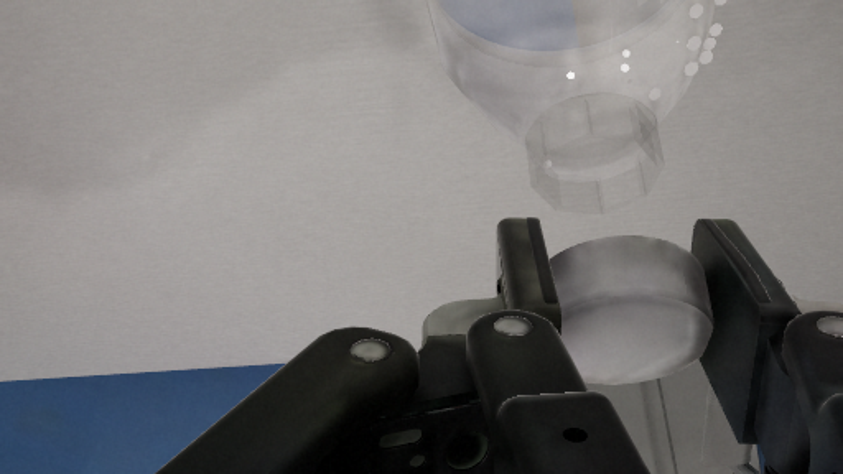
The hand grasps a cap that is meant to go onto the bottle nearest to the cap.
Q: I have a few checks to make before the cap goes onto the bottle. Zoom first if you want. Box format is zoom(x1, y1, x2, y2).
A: zoom(440, 40, 810, 410)
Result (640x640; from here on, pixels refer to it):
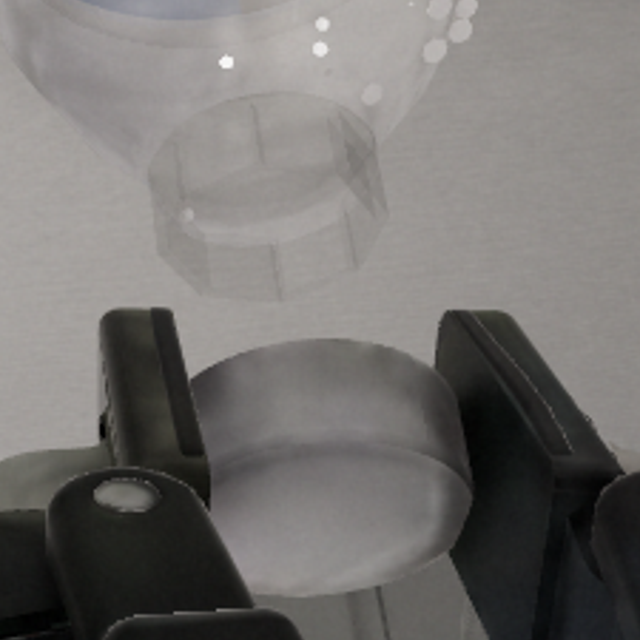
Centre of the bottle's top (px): x=272, y=235
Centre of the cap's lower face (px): x=304, y=422
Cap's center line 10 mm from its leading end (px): x=315, y=509
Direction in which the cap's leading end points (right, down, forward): [0.01, -0.80, 0.60]
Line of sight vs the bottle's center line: 51 degrees
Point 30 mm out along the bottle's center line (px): x=310, y=479
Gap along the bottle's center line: 2.19 cm
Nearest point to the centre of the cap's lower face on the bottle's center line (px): x=299, y=408
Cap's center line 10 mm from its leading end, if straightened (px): x=318, y=509
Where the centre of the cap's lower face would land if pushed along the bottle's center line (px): x=277, y=250

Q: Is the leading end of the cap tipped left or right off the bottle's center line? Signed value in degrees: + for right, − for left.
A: 1

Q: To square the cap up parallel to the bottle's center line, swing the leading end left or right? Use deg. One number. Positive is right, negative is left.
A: -1

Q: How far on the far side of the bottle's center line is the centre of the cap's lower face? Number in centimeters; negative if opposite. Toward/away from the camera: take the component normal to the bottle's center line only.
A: 0.26

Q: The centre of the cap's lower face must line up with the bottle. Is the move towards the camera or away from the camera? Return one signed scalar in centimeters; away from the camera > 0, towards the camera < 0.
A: -0.26
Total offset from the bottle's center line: 0.26 cm
